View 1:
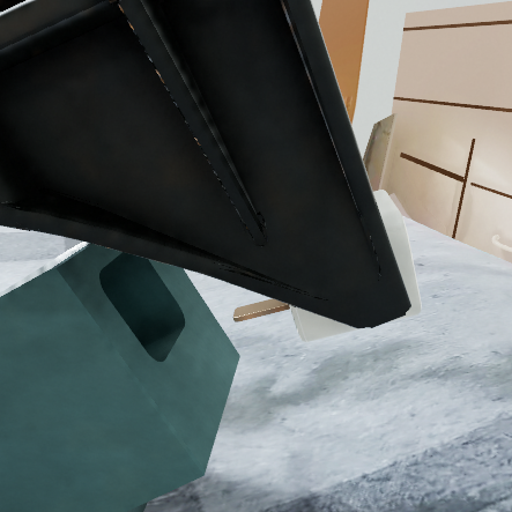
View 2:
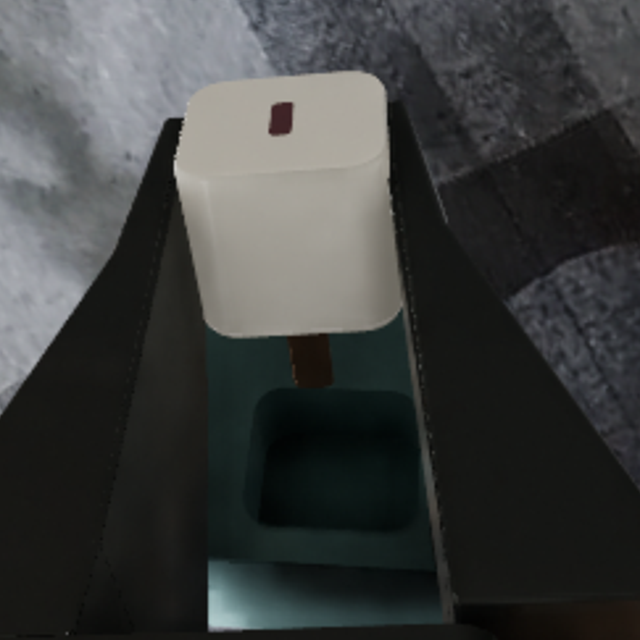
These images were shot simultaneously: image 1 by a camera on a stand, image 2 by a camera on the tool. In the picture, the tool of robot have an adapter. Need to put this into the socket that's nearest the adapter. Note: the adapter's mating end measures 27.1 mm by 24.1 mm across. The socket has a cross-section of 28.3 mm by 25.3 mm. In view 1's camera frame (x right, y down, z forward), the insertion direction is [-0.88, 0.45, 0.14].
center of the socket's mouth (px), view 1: (146, 300)
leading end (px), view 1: (226, 293)
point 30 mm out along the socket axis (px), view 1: (253, 244)
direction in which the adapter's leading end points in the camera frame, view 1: [-0.97, 0.24, 0.04]
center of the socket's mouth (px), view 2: (333, 456)
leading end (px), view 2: (315, 356)
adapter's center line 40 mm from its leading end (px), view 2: (285, 147)
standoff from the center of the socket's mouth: 17 mm
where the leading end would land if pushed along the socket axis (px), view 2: (325, 413)
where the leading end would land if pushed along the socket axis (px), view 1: (166, 323)
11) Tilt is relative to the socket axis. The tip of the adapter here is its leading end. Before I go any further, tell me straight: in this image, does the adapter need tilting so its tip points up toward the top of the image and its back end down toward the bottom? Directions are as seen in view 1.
No
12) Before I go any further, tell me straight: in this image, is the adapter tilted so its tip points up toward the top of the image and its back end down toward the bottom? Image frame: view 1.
Yes
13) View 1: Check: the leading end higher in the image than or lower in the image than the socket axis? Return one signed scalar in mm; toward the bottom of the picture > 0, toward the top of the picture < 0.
7
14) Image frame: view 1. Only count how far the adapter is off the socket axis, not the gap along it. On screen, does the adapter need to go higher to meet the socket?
Yes
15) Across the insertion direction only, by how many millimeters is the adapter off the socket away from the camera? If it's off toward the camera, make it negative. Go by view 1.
+3 mm
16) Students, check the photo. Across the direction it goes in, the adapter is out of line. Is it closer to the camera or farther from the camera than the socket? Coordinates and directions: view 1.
Farther
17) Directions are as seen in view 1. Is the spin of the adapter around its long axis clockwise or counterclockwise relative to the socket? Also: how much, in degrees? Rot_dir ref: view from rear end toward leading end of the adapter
counterclockwise, 4 deg
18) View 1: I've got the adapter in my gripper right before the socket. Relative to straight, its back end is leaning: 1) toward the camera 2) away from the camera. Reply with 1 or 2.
2
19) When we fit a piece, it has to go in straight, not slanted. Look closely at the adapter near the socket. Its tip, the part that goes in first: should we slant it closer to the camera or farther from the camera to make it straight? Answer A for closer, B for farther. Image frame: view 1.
B
